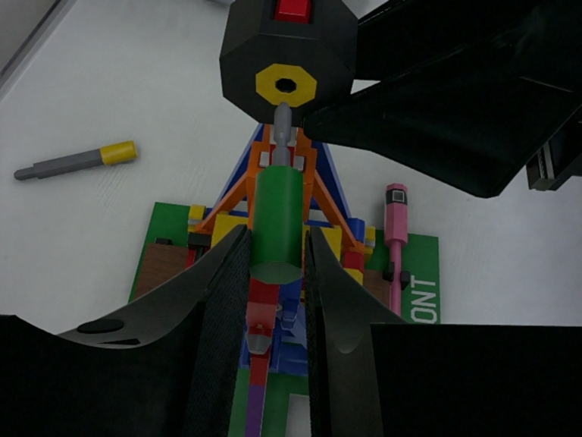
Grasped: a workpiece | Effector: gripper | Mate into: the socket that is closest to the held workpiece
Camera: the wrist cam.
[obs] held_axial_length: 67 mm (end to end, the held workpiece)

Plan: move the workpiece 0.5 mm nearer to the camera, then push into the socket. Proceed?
Not yet. That move goes the wrong way. Tilt the workpiece's tail end 3.1° to the left and 5.6° further from the camera, pivoting on its leading end. Move the workpiece 0.5 mm further from the camera. Then push it straight in.
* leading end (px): (283, 104)
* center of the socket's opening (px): (285, 86)
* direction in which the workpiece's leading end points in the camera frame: [0.03, -0.85, 0.53]
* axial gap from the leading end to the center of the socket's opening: 8.7 mm
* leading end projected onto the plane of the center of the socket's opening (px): (285, 85)
